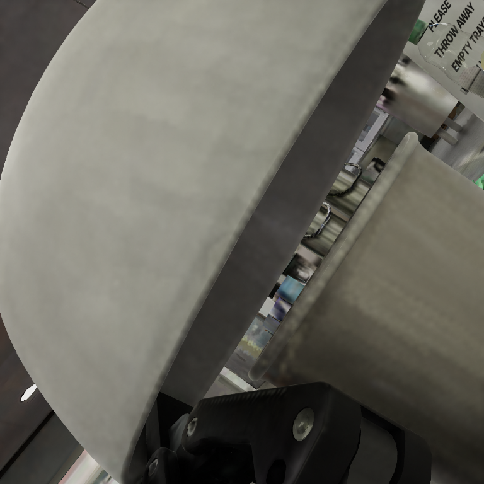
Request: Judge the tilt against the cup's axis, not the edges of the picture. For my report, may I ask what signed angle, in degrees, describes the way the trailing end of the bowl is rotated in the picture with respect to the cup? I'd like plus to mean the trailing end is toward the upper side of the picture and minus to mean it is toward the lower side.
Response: -3°
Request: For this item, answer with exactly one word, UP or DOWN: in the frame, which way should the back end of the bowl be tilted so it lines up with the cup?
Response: UP
